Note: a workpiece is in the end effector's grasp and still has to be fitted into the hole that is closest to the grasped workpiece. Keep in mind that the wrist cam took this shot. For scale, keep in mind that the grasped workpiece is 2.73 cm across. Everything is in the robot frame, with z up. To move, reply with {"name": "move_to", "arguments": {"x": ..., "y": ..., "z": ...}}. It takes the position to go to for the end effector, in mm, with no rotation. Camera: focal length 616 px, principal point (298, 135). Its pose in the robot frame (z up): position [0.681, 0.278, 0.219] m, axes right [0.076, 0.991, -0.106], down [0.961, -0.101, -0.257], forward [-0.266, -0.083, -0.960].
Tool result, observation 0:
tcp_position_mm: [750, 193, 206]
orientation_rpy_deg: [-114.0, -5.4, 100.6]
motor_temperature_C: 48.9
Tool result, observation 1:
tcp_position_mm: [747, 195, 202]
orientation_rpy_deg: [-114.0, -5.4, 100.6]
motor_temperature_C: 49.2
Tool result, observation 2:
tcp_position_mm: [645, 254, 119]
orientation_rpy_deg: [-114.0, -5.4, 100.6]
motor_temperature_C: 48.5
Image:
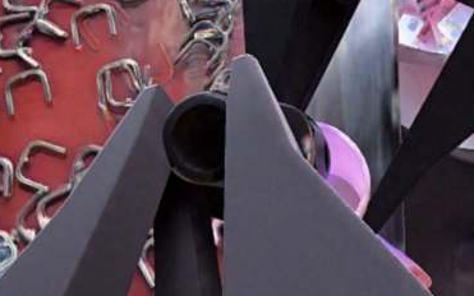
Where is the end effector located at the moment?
[645, 254, 119]

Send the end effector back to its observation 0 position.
{"name": "move_to", "arguments": {"x": 750, "y": 193, "z": 206}}

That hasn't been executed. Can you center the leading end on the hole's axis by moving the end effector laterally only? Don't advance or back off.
{"name": "move_to", "arguments": {"x": 650, "y": 261, "z": 119}}
